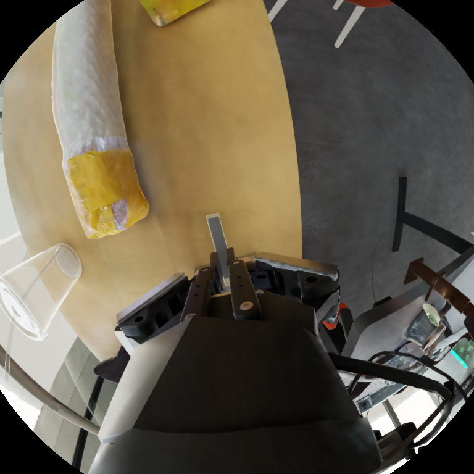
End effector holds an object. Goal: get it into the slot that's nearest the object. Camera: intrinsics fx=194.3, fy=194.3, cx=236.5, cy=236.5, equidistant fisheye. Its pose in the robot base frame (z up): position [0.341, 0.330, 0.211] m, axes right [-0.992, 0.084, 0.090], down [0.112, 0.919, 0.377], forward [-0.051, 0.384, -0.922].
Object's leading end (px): x=231, y=284
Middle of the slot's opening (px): x=228, y=288
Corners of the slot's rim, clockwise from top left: x=221, y=288, x=235, y=284, x=236, y=289, x=221, y=292
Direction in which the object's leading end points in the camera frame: [0.24, 0.96, 0.17]
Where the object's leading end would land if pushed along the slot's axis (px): x=232, y=287
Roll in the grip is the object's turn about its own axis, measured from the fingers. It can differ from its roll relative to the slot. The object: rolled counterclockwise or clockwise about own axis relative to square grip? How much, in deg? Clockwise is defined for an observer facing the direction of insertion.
Can't tell exactly from this view: somewhere between 5° clockwise and 28° counterclockwise. I'd look again from closer, or from another side.
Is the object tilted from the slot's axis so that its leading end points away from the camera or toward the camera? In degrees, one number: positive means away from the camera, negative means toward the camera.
-13
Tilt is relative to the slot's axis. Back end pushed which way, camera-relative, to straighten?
Toward the camera.
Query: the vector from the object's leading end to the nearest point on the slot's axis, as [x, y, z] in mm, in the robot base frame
[3.7, 0.5, 0.9]
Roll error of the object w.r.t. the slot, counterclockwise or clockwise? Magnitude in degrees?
Hard to tell from this view: somewhere between 25° clockwise and 8° counterclockwise. A closer look or another angle would help.
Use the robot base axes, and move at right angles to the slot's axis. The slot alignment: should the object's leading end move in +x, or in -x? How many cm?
+x, 0.37 cm
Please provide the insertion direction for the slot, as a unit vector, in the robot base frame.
[-0.14, 0.99, 0.00]
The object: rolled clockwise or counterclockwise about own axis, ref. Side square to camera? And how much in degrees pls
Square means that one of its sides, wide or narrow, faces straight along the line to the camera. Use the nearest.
Hard to tell from this view: somewhere between 29° clockwise and 5° counterclockwise. I'd look again from closer, or from another side.
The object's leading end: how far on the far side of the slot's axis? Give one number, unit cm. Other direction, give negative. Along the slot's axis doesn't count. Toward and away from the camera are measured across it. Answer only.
0.05
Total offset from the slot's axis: 0.38 cm
